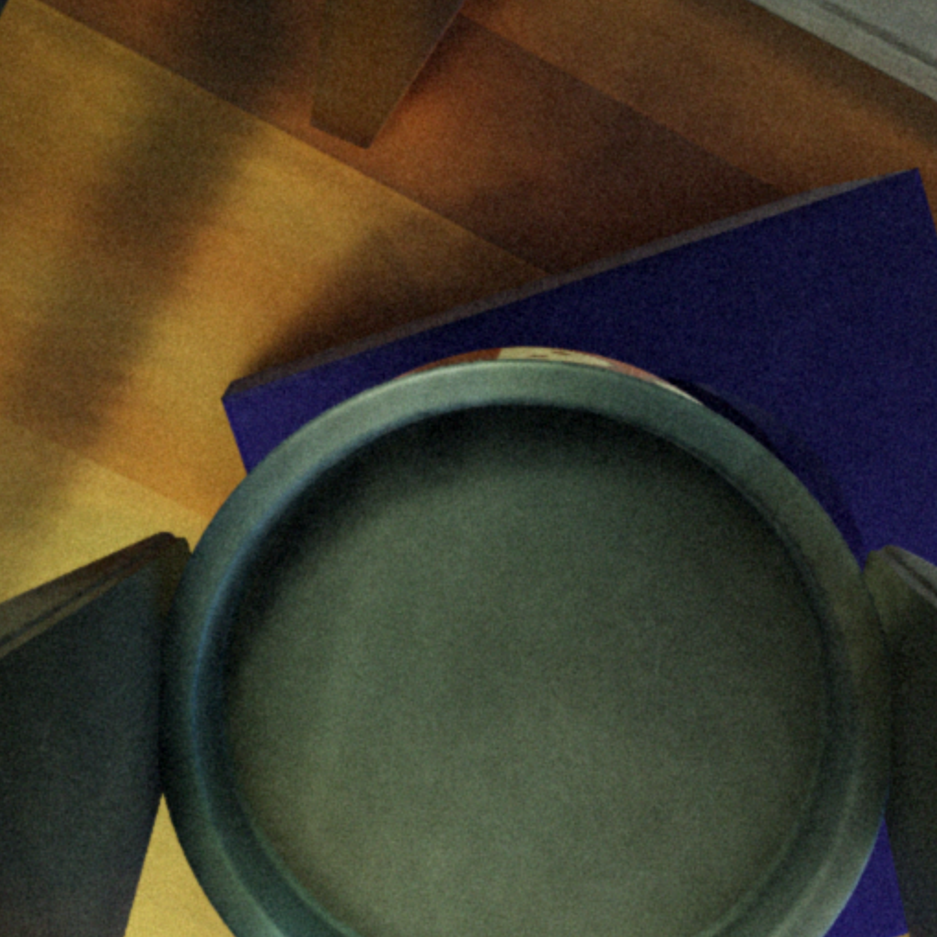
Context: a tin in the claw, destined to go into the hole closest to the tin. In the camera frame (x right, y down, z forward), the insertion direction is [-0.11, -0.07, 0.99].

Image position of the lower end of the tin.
(527, 630)
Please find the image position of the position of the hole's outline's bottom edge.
(640, 842)
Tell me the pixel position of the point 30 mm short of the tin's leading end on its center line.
(519, 720)
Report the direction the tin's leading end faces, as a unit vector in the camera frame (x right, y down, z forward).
[0.07, -0.13, 0.99]
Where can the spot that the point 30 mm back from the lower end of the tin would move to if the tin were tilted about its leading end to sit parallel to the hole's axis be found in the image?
(579, 701)
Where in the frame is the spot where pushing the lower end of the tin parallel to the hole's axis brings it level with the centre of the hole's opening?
(483, 570)
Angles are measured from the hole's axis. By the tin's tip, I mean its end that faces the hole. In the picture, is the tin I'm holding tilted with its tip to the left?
No
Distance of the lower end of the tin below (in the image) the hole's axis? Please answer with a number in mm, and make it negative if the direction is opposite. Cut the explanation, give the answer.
-5.9
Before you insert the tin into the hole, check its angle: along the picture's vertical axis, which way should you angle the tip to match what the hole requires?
Down
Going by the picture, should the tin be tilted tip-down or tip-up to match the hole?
tip-down
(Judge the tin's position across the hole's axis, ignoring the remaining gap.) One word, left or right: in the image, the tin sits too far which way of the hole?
left
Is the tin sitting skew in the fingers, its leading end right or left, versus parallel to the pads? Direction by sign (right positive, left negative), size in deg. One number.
0
